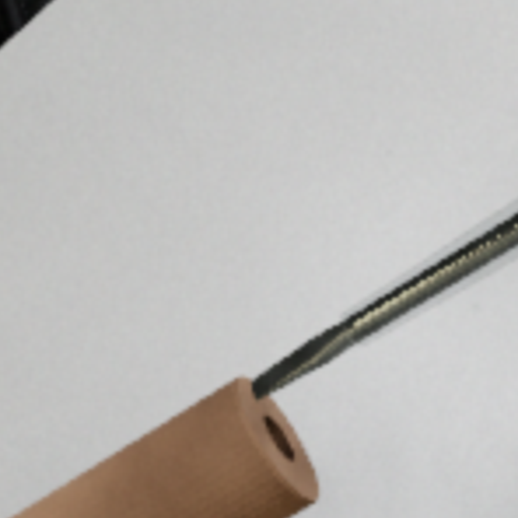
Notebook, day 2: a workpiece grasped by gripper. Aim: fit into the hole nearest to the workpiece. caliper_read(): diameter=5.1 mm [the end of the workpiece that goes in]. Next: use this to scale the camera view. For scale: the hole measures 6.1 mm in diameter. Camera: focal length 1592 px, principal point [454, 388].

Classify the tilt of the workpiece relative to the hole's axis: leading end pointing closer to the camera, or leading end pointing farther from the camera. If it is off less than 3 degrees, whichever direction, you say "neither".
Farther
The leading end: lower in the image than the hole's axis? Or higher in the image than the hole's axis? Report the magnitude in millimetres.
6.0 mm higher
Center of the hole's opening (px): [279, 438]
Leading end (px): [253, 391]
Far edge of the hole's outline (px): [284, 434]
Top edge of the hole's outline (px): [265, 415]
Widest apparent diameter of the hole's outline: 54 px
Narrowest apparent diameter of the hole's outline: 13 px
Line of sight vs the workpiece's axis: 65 degrees
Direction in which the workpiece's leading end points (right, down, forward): [-0.82, 0.48, 0.32]
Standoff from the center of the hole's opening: 1.5 mm
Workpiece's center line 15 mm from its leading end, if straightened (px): [368, 320]
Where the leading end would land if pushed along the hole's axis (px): [242, 398]
